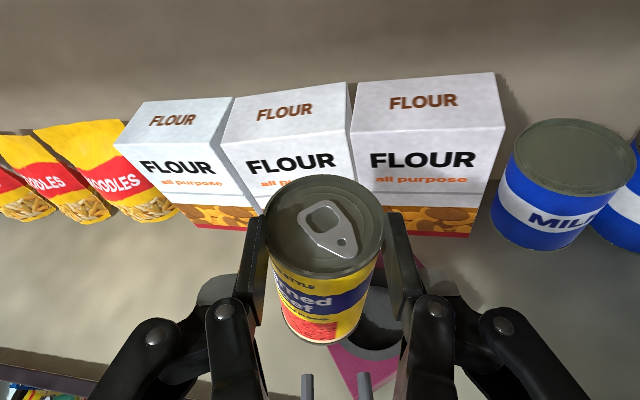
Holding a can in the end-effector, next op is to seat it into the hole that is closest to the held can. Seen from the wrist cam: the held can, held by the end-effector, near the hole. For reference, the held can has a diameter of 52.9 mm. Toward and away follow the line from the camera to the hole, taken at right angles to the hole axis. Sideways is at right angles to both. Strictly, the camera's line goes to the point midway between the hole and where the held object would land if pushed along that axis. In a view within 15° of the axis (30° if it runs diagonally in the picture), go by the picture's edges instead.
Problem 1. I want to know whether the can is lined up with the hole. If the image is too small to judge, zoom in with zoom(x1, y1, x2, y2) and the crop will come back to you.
zoom(170, 70, 490, 390)
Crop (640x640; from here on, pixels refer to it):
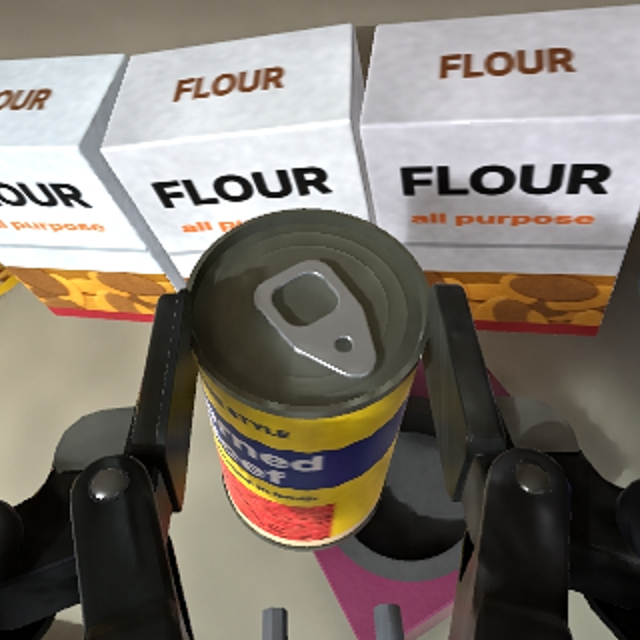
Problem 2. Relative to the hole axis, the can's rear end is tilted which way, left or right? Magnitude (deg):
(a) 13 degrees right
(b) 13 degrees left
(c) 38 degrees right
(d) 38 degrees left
a
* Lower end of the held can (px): (304, 464)
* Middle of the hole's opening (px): (405, 481)
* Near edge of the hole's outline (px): (442, 553)
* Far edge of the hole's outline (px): (373, 417)
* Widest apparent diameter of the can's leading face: 164 px
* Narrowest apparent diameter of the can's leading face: 159 px
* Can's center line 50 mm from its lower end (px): (305, 391)
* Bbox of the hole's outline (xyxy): [332, 411, 481, 561]
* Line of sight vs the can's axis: 22 degrees
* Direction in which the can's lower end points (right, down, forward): [0.00, 0.63, 0.77]
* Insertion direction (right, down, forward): [0.21, 0.57, 0.80]
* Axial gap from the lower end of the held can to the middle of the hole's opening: 37.4 mm
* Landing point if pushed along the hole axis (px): (325, 496)
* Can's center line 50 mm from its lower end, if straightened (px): (265, 405)
